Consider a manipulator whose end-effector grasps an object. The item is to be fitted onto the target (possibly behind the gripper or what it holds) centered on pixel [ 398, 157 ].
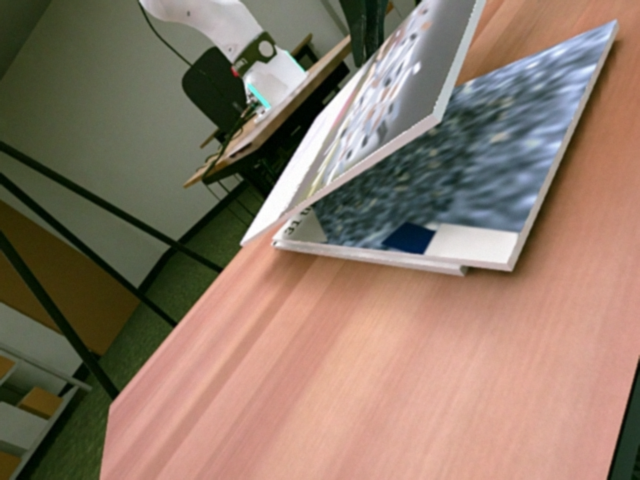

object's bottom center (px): x=344, y=122
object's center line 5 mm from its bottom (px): x=339, y=118
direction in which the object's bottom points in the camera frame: [0.78, 0.53, 0.32]
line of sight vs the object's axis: 80 deg
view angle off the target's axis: 69 deg
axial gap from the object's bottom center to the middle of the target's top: 57.3 mm
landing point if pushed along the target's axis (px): x=383, y=172
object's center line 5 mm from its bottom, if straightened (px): x=340, y=117
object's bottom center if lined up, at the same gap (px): x=360, y=105
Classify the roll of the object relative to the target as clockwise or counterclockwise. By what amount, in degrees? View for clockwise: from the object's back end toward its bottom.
counterclockwise, 10 deg
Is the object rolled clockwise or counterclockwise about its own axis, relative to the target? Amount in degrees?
counterclockwise, 10 deg
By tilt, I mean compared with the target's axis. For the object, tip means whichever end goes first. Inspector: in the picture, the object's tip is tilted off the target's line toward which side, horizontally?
Right
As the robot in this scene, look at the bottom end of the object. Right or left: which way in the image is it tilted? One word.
right
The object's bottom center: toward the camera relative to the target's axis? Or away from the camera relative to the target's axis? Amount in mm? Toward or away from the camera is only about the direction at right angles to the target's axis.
Unclear from this view: somewhere between 12.0 mm toward and 1.0 mm toward. A closer look or another angle would help.
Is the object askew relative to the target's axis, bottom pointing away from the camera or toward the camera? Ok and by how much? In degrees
toward, 1 deg
